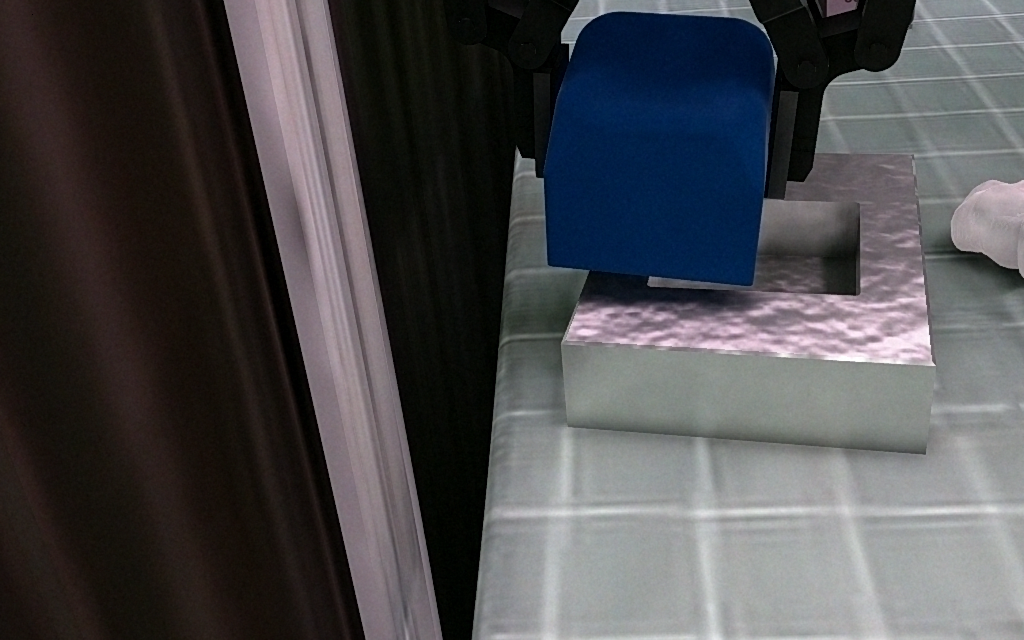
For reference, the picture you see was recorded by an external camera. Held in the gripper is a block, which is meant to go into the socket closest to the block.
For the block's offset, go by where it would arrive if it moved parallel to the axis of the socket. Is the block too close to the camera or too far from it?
Too close

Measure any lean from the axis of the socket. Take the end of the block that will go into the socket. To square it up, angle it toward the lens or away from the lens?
Toward the lens

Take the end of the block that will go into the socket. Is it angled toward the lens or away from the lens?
Away from the lens

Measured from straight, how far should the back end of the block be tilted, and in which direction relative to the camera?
12°, away from the camera

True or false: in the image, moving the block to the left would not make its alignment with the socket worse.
False

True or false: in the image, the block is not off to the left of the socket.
False

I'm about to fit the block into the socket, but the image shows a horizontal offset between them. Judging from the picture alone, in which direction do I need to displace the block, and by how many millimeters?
Right, 31.9 mm.

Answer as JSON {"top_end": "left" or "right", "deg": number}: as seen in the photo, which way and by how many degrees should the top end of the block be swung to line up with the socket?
{"top_end": "left", "deg": 4}

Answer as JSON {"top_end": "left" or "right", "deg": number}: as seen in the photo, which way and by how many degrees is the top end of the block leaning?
{"top_end": "right", "deg": 4}

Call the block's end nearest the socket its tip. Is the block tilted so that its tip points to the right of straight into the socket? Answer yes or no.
no
